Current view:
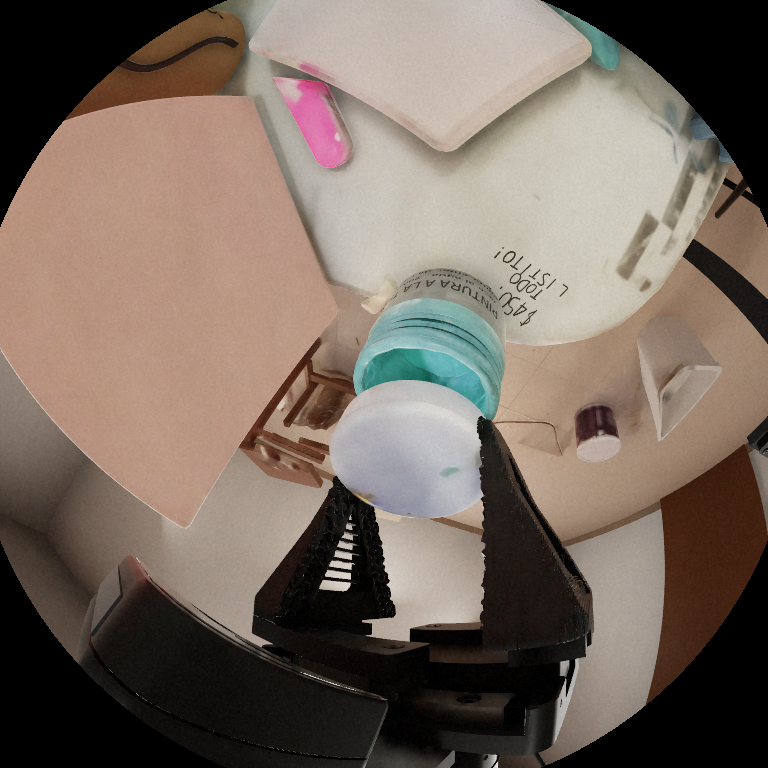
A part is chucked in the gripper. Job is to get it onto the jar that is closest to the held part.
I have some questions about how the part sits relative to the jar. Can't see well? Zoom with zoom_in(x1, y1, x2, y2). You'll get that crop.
zoom_in(260, 280, 540, 560)
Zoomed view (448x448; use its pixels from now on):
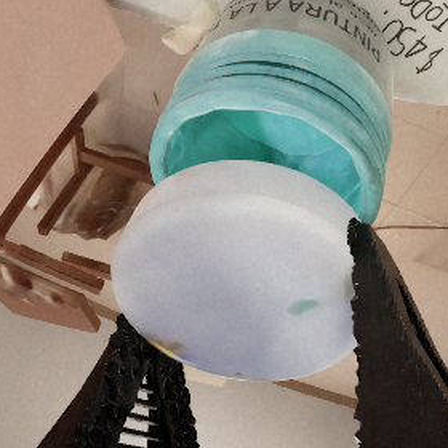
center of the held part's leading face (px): (247, 267)
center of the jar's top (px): (259, 195)
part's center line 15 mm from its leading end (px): (238, 307)
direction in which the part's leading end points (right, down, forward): [0.23, -0.52, 0.82]
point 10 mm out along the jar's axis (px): (250, 223)
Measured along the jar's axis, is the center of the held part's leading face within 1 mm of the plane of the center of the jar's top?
no
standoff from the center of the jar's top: 16 mm
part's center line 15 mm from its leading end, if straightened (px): (232, 314)
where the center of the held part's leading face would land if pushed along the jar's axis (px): (262, 221)
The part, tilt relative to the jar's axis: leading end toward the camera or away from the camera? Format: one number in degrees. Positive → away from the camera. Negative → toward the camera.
15
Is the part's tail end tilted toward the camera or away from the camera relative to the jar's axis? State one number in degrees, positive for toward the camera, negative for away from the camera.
15
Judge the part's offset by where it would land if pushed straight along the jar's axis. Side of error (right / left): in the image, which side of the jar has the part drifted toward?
Right
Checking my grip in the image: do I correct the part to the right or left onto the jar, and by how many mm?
Left, 3 mm
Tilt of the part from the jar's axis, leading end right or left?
left
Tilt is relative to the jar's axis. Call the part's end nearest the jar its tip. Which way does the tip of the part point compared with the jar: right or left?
Left
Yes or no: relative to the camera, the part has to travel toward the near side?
Yes
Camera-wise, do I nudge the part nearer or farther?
nearer
